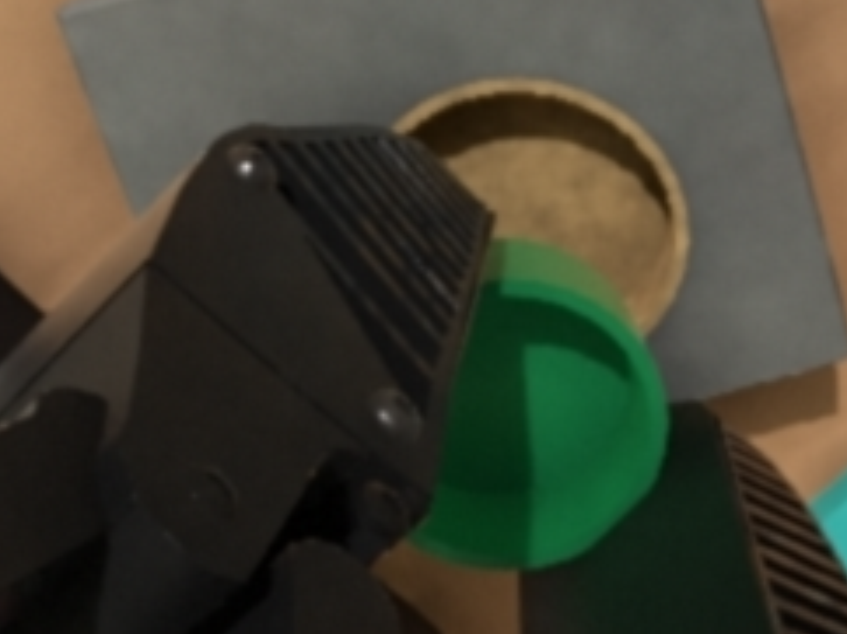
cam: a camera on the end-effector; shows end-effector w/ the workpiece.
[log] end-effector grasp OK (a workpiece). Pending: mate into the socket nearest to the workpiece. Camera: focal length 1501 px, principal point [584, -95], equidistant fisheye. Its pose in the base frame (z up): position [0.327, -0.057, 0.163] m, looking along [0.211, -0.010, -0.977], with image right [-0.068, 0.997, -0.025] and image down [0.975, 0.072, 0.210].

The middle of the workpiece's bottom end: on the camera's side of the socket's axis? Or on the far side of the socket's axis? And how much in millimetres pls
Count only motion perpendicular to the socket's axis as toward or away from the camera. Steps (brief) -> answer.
Leading end at [497, 372], socket at [519, 237]
Gap along the axis ≈ 7.5 mm
Pushed straight in, it lands at [502, 338]
Its miss has a component of 102.2 px away from the camera
Scale that way ≈ 8.34 px/mm
Offset = 102.2 / 8.34 = 12.3 mm
=> 12.3 mm to the far side
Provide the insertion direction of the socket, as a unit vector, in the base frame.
[0.00, 0.00, -1.00]
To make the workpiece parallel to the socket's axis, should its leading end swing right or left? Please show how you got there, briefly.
Leading end at [497, 372]
10 mm back along its center line: [503, 410]
If it were straight, that would be at [489, 423]
The difference has a component of 11.7 px right
At about 10.36 px/mm, that's 11.7 / 10.36 = 1.1 mm
Its back end leans asin(1.1 / 10) = 6° that way, so its leading end points left
=> right
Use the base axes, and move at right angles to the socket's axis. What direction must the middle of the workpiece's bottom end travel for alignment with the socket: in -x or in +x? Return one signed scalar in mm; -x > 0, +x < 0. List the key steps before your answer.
Move right ≈ 0.0 mm, along [0.09, 1.00, 0.00]
Move away from the camera ≈ -12.2 mm, along [1.00, -0.09, 0.00]
x: 0.0 × 0.09 + -12.2 × 1.0 = -12.2 mm
=> 12.2
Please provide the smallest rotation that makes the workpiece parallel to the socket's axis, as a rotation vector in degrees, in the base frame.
[7, 9, 0]
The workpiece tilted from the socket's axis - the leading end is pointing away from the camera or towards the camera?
away
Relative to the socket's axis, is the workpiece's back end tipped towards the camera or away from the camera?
towards
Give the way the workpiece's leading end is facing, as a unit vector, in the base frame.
[0.15, -0.13, -0.98]
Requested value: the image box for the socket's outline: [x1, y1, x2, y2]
[365, 92, 674, 371]
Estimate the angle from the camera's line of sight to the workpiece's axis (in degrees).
22
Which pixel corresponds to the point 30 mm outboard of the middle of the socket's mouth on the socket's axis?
[496, 382]
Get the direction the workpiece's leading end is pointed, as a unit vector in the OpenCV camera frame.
[-0.11, -0.07, 0.99]
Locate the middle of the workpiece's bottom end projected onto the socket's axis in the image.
[514, 268]
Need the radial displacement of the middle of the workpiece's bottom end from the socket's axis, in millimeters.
12.2
